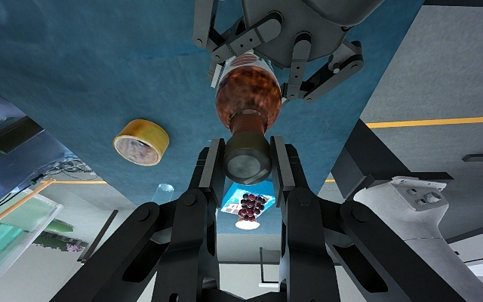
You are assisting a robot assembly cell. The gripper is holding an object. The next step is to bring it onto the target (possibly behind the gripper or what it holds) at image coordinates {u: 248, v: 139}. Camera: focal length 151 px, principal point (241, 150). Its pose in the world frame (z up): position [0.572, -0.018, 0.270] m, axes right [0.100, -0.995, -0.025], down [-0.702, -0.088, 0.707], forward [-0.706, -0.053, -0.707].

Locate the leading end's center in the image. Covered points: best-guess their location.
(247, 151)
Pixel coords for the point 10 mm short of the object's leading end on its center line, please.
(247, 160)
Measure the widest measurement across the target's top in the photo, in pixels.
33 px
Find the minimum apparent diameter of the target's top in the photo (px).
25 px
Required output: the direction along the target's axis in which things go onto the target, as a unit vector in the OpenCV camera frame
[0.03, -0.71, 0.71]
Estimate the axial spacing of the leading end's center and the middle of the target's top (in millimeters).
14.7 mm
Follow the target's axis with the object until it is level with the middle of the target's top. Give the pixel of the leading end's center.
(247, 137)
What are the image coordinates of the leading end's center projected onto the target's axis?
(248, 153)
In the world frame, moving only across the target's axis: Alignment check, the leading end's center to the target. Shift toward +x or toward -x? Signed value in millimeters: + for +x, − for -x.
-2.4
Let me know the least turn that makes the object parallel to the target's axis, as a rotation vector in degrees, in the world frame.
[2, -10, 0]
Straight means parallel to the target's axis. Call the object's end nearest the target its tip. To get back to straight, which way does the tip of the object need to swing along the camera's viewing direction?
Toward the camera
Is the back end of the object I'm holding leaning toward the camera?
Yes.
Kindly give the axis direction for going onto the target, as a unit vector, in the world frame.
[0.00, 0.00, -1.00]
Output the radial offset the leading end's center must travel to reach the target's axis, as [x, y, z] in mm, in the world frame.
[-2.4, -0.9, 0.0]
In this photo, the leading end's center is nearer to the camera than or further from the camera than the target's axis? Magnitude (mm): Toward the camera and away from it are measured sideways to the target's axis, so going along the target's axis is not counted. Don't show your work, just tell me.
Nearer, 2.5 mm
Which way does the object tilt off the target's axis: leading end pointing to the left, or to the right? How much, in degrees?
Right, 0.8°
